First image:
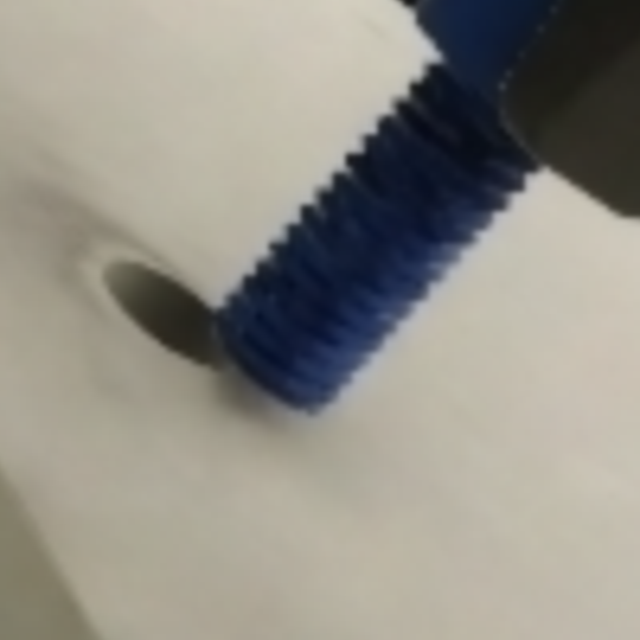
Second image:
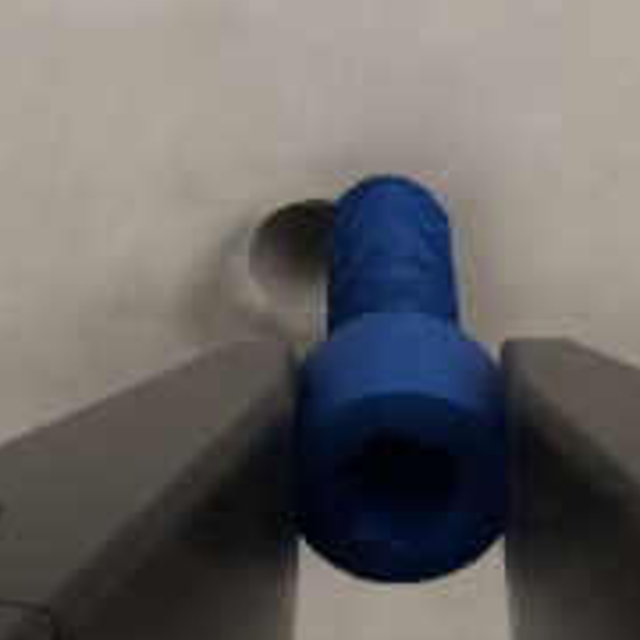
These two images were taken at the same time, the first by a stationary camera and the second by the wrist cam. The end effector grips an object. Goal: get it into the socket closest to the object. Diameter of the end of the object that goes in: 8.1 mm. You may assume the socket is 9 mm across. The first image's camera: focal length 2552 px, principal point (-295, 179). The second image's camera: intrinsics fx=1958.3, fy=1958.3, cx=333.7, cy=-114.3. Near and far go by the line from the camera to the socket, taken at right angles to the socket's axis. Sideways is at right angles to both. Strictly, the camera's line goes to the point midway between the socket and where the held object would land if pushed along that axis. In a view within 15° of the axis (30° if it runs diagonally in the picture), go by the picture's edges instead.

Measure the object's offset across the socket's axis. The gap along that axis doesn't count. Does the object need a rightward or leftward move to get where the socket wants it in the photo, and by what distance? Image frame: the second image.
Leftward, 5 mm

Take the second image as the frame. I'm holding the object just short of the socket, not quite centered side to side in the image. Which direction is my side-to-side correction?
Leftward.

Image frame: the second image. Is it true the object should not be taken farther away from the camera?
No

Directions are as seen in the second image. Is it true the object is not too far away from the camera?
Yes

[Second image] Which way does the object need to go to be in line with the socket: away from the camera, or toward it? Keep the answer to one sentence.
It needs to go away from the camera.

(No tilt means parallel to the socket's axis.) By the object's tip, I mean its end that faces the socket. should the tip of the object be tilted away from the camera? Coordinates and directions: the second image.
no
